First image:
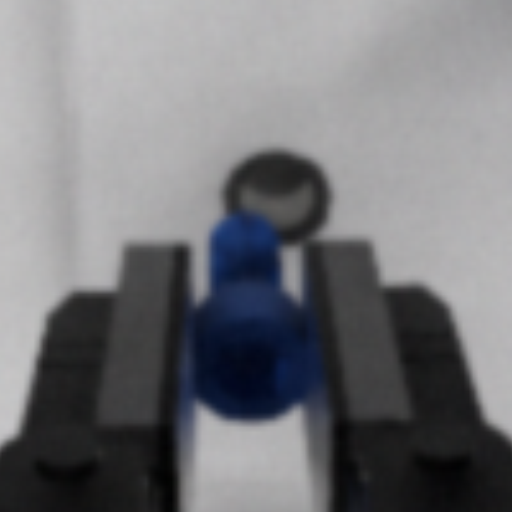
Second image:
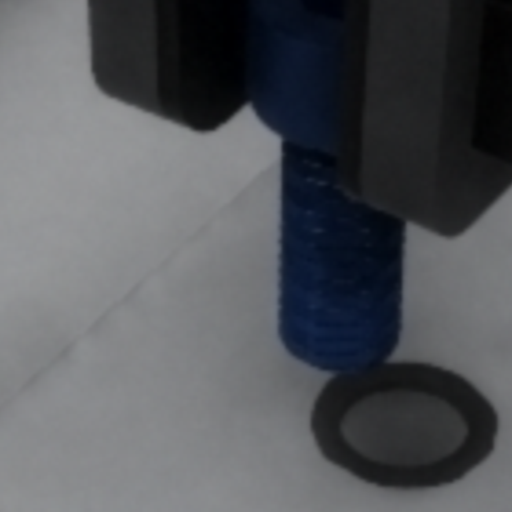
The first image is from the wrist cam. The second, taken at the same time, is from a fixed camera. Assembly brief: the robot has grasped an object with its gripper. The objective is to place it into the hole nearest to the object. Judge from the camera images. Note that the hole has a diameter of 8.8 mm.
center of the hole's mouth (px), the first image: [277, 199]
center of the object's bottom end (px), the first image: [244, 243]
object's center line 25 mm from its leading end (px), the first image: [247, 354]
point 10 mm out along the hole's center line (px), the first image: [279, 236]
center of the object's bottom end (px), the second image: [339, 336]
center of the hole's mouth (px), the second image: [403, 422]
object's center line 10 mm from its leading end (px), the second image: [342, 222]
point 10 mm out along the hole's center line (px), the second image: [408, 311]
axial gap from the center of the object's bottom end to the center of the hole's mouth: 7.4 mm
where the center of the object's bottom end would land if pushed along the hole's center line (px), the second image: [338, 418]
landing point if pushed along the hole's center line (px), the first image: [244, 215]
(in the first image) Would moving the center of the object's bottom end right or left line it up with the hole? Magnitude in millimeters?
right, 4.0 mm
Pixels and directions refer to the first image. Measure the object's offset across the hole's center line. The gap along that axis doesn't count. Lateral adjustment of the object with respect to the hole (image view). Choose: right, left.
Right
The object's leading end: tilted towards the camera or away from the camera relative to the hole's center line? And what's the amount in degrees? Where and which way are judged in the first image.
towards, 1°
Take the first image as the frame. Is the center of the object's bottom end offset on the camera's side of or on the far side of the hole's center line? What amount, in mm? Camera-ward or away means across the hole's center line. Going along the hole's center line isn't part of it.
far side, 2.1 mm
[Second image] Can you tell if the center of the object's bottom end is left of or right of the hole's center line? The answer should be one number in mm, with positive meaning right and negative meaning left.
-4.5
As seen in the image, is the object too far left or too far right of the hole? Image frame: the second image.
Too far left
